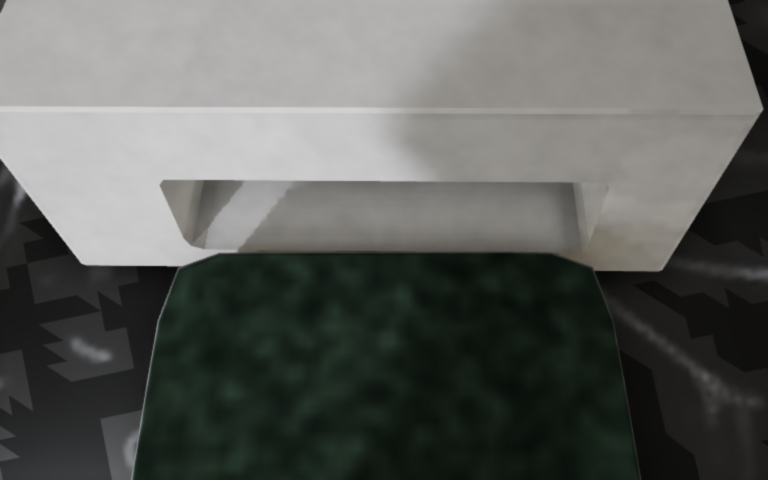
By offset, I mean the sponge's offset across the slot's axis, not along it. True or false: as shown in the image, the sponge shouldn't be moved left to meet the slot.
False
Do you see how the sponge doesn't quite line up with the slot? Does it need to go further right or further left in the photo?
It needs to go further left.
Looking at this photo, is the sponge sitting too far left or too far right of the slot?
It's sitting too far right.
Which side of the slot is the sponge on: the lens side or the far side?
the far side
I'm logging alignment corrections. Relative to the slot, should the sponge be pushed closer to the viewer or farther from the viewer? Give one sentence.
It should be pushed closer to the viewer.
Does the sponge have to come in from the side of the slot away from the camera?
Yes
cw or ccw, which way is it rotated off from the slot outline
cw
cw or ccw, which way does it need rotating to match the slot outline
ccw
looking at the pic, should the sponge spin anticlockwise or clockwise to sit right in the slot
anticlockwise
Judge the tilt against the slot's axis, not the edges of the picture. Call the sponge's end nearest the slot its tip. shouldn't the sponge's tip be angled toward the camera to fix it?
no
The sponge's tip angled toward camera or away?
toward
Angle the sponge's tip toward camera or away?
away
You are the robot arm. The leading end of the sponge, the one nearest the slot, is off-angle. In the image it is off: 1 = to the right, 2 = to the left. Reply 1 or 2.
2
